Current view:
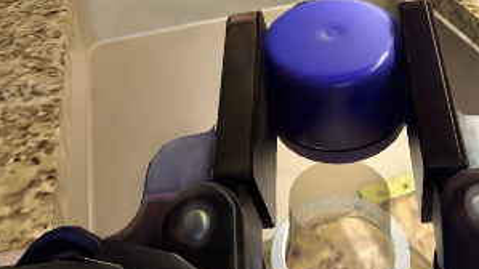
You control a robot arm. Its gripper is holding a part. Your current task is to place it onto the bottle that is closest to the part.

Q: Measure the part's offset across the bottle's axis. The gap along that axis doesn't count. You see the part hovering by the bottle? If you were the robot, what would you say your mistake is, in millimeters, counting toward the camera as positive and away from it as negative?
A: -6 mm
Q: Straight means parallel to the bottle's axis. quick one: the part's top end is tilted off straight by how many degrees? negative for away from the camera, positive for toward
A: +6°
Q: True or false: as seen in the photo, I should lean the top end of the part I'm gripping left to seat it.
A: False
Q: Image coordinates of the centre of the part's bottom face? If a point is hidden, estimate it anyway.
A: [338, 111]
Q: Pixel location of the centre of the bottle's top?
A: [339, 195]
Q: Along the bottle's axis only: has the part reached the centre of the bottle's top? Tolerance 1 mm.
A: No
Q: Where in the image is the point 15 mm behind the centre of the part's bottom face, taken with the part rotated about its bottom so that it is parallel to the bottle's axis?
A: [338, 54]
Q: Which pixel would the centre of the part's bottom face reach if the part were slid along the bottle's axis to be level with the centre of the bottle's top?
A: [339, 176]
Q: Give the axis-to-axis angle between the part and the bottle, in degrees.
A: 7
